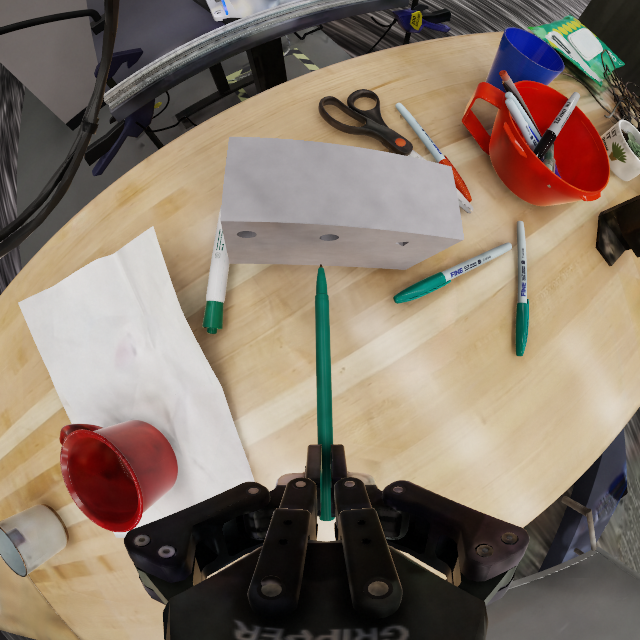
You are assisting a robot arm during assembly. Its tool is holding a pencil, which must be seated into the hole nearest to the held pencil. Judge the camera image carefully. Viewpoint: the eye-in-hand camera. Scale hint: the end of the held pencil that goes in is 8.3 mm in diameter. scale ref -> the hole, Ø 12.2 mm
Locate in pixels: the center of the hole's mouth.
(329, 237)
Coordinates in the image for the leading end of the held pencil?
(320, 264)
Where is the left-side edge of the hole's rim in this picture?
(319, 237)
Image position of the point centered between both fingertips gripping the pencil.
(325, 459)
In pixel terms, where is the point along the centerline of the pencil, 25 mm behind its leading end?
(321, 301)
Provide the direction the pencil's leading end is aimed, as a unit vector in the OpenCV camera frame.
[-0.02, -0.95, 0.32]
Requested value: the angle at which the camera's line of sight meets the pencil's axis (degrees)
61
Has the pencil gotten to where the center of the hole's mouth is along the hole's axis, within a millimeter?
no
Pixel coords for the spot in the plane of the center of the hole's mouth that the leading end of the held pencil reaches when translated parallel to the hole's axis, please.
(320, 237)
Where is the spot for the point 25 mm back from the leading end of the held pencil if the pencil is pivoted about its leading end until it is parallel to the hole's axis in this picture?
(321, 304)
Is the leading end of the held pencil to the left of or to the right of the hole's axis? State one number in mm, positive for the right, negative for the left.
-5.6
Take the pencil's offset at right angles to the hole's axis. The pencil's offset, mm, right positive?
-5.6 mm
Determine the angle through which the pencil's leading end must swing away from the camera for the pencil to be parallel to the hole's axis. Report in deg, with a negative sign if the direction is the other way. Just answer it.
-13
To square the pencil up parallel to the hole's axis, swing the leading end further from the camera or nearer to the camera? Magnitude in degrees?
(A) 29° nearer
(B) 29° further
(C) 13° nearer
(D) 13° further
C
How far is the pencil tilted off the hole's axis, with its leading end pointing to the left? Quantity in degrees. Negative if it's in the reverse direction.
0
